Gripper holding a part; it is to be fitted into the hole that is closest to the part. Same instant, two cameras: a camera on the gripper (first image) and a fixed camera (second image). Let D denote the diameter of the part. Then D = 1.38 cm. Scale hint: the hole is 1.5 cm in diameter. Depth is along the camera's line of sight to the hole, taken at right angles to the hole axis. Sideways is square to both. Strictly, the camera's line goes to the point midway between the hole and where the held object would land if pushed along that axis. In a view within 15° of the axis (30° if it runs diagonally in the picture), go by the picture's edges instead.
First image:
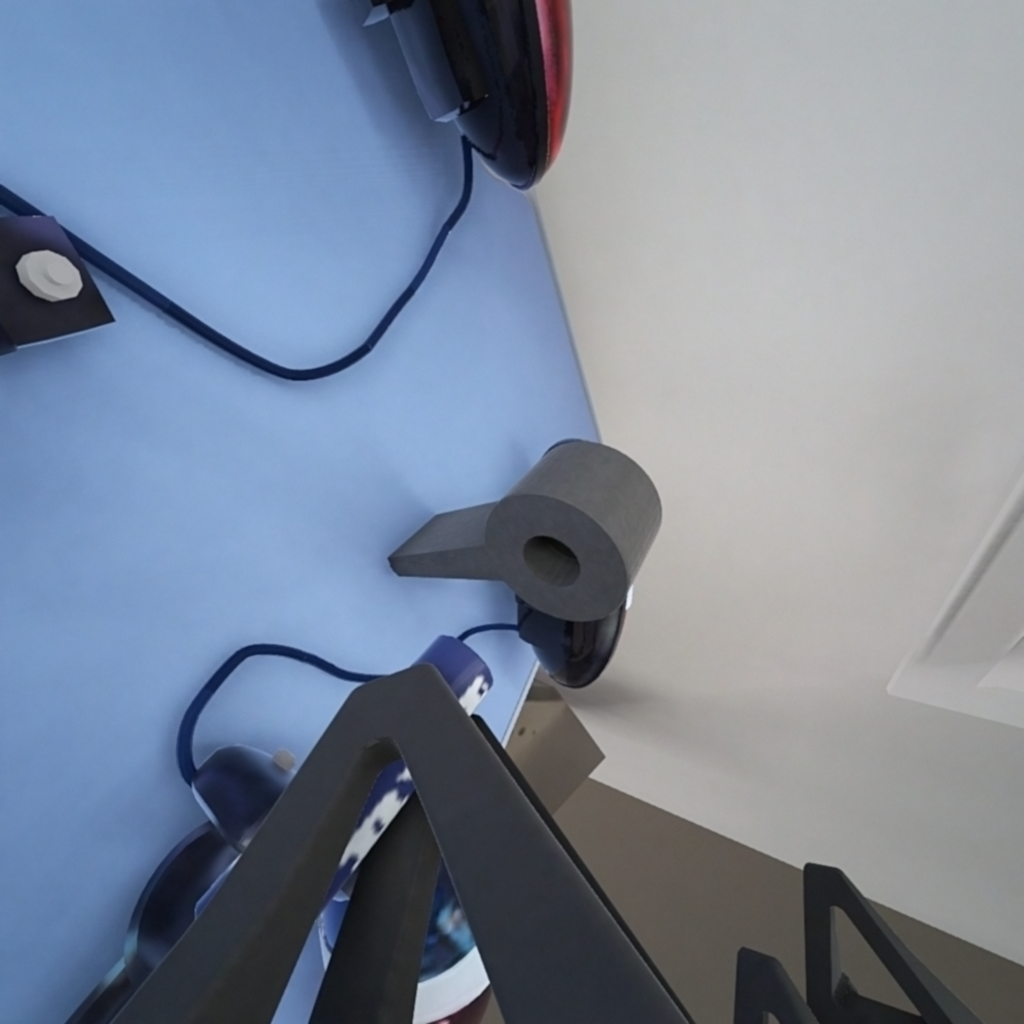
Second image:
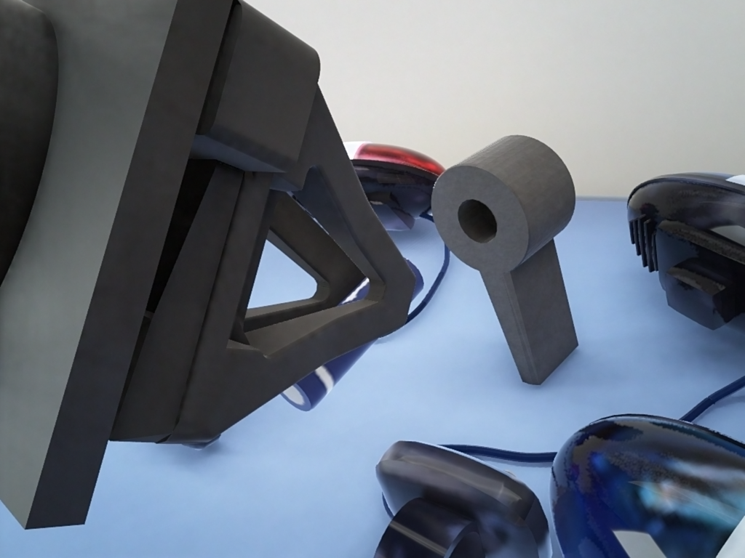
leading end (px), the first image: (468, 655)
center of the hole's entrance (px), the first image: (550, 561)
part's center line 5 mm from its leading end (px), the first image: (452, 675)
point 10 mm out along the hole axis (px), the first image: (531, 588)
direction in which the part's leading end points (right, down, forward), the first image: [0.57, -0.59, 0.57]
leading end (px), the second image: (406, 271)
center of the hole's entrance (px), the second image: (477, 221)
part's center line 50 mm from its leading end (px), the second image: (290, 391)
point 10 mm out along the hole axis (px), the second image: (457, 235)
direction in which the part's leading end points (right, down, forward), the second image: [0.59, -0.59, 0.55]
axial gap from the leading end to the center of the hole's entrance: 32 mm
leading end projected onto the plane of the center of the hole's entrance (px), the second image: (473, 225)
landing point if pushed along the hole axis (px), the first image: (544, 555)

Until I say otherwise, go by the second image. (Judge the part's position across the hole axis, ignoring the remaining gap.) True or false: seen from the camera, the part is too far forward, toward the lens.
False

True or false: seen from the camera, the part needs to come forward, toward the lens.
True

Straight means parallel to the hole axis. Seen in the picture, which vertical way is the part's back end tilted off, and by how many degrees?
Down, 9°

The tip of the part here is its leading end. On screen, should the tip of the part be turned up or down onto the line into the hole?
down

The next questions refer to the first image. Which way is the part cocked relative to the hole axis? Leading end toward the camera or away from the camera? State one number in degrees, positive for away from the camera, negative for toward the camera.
-9
